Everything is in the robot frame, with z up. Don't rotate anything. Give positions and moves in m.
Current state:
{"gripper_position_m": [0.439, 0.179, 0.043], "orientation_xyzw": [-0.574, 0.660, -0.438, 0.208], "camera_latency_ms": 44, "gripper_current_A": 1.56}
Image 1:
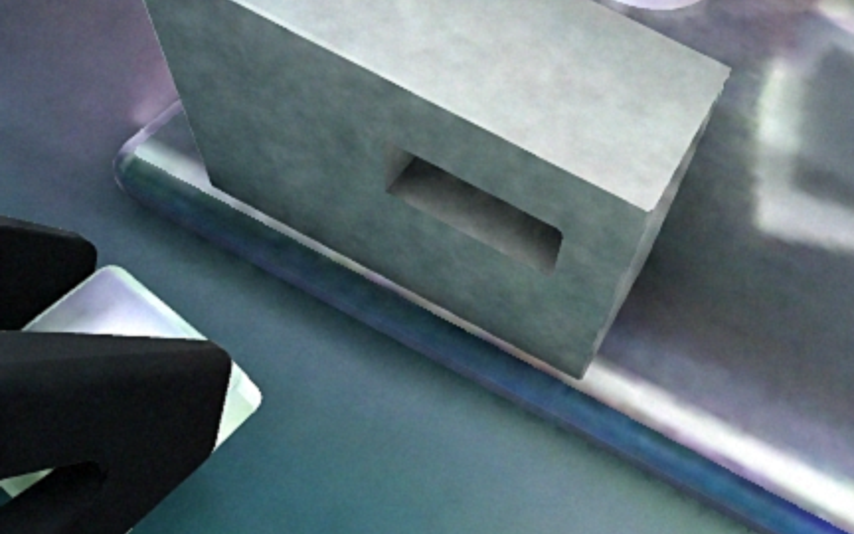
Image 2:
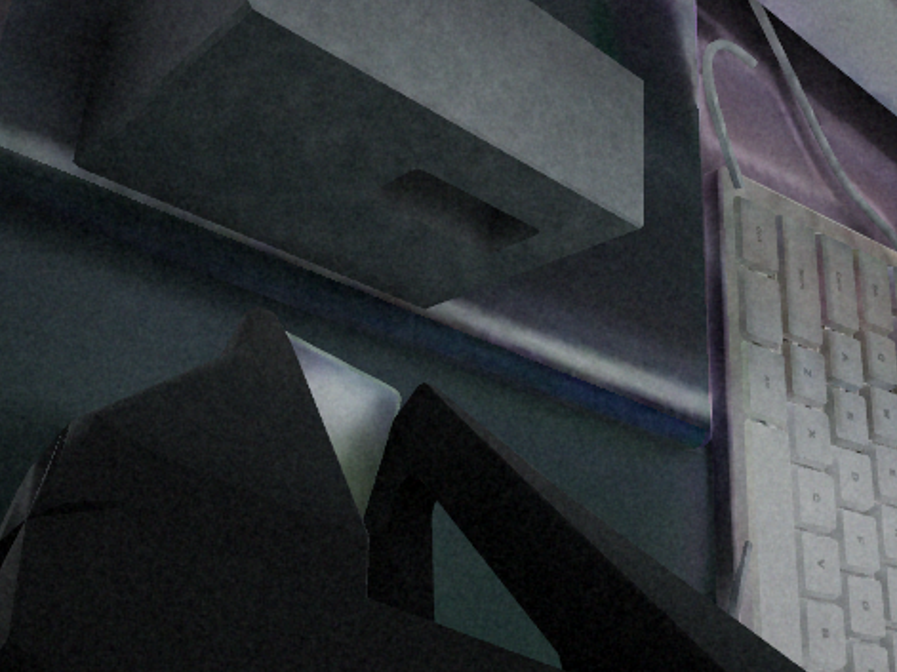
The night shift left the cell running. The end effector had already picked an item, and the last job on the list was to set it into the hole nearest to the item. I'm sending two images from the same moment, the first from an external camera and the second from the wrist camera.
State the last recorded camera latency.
44 ms
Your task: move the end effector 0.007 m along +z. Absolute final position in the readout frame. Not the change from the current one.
[0.439, 0.179, 0.050]
